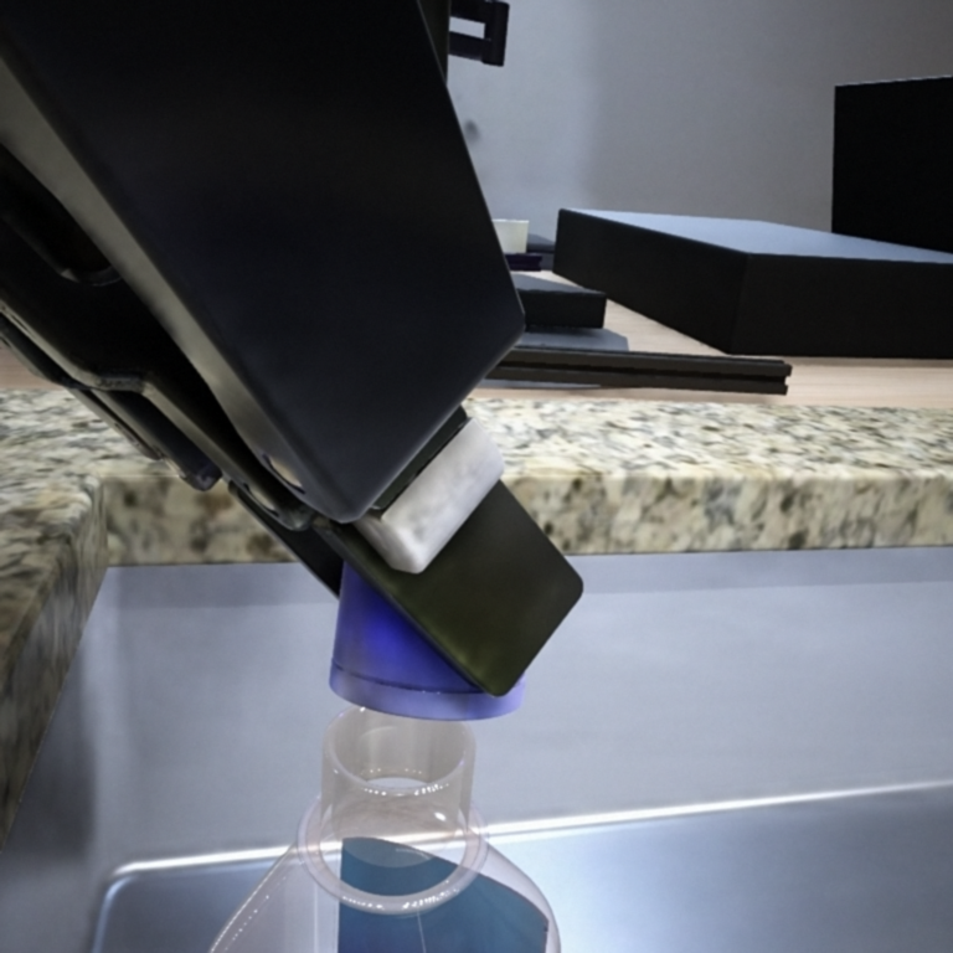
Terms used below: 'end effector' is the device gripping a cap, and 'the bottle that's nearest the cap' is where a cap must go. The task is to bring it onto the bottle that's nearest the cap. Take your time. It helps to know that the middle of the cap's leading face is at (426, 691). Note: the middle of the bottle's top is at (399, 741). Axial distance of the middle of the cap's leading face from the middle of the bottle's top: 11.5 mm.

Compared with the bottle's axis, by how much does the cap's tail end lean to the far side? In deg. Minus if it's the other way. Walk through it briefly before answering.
If it were straight, the cap would be seen about 55° from end-on
It's seen about 75° from end-on
Its tail end leans 75 - 55 = 20° to the far side, so its leading end points to the near side
Answer: 20
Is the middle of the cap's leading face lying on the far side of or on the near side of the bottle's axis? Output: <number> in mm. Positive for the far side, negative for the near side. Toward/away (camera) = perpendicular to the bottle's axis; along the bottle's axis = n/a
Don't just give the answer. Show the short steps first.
Leading end at (426, 691), bottle at (399, 741)
Gap along the axis ≈ 11.5 mm
Pushed straight on, it lands at (421, 750)
Its miss has a component of 7.9 px to the near side
Scale that way ≈ 4.02 px/mm
Offset = 7.9 / 4.02 = 2.0 mm
Answer: -2.0
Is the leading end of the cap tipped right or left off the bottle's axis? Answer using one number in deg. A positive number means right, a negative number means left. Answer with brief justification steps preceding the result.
Leading end at (426, 691)
10 mm back along its center line: (433, 628)
If it were straight, that would be at (430, 636)
The difference has a component of 2.3 px right
At about 6.41 px/mm, that's 2.3 / 6.41 = 0.4 mm
Its tail end leans asin(0.4 / 10) = 2° that way, so its leading end points left
Answer: -2
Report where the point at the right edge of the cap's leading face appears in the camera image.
(522, 700)
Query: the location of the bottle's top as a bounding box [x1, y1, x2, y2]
[322, 695, 475, 795]
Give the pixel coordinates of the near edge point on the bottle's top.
(394, 796)
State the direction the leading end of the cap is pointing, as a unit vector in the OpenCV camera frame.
[-0.11, 0.99, 0.01]
